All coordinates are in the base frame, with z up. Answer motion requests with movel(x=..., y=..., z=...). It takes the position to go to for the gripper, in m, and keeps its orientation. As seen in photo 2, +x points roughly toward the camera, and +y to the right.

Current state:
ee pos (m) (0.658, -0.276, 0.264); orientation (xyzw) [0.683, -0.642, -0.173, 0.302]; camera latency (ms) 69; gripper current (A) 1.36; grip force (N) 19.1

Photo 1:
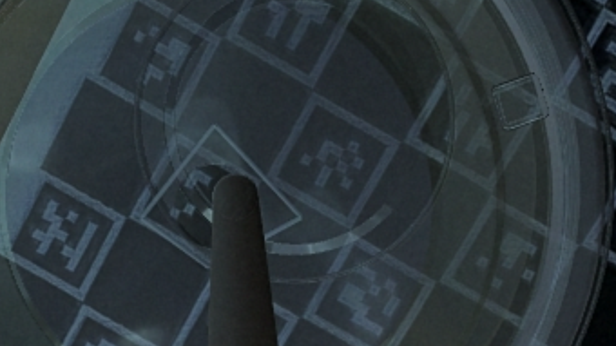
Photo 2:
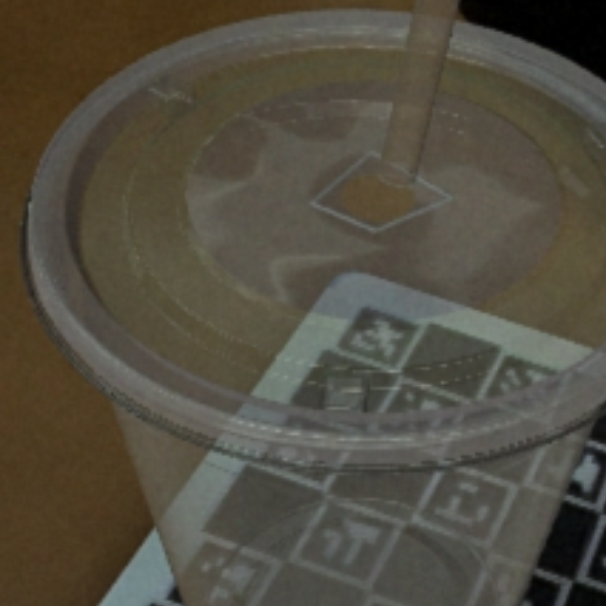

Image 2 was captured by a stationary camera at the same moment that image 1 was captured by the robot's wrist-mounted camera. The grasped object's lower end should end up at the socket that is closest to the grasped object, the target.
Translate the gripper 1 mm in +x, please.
movel(x=0.659, y=-0.276, z=0.264)

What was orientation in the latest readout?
[0.683, -0.642, -0.173, 0.302]

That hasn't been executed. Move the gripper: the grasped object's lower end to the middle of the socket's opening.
movel(x=0.659, y=-0.278, z=0.262)
